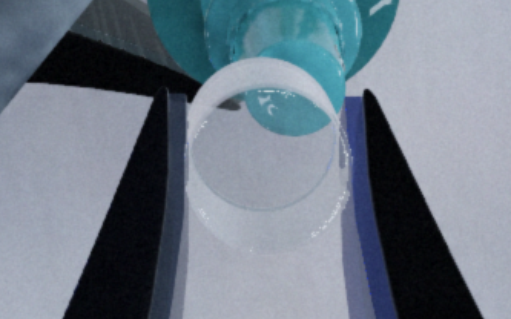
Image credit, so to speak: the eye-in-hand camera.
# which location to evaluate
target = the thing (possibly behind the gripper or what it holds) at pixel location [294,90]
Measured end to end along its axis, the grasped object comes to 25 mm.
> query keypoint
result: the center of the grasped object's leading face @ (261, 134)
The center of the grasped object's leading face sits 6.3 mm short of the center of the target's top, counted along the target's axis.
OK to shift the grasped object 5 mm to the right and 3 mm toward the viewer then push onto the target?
Not yet. Tilt the grasped object's back end 17° away from the viewer, pivoting on its leading end. Then make that move, and push it straight on.
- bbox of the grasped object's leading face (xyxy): [185, 57, 337, 211]
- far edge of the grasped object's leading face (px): (272, 210)
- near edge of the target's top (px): (288, 41)
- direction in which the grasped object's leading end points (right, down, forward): [0.01, 0.06, 1.00]
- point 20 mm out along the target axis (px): (306, 157)
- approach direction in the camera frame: [0.00, -0.22, 0.97]
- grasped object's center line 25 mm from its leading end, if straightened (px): (271, 232)
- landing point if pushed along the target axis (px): (259, 113)
